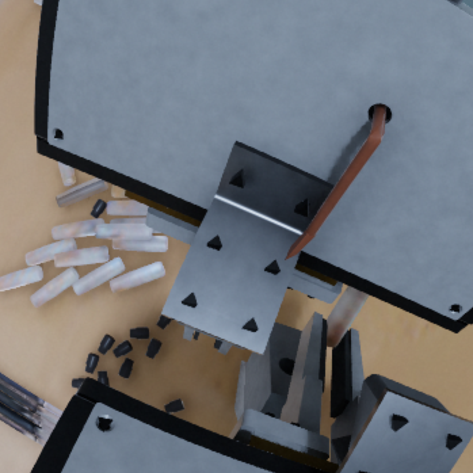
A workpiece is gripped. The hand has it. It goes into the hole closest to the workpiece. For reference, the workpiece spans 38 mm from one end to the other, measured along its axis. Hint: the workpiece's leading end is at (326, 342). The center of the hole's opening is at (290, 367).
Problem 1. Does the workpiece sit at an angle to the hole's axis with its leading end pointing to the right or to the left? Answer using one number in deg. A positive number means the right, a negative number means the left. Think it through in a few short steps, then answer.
Leading end at (326, 342)
20 mm back along its center line: (348, 307)
If it were straight, that would be at (346, 308)
The difference has a component of 0.8 px to the right
At about 2.26 px/mm, that's 0.8 / 2.26 = 0.4 mm
Its tail end leans asin(0.4 / 20) = 1° that way, so its leading end points to the left
So: -1
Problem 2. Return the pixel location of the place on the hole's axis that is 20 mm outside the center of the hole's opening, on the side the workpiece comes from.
(307, 336)
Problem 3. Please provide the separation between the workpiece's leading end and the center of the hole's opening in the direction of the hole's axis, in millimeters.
22.5 mm
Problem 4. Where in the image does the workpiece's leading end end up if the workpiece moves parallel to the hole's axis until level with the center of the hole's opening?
(305, 375)
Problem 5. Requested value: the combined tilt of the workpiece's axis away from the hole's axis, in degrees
7°
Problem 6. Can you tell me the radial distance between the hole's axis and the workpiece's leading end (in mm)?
8.5 mm
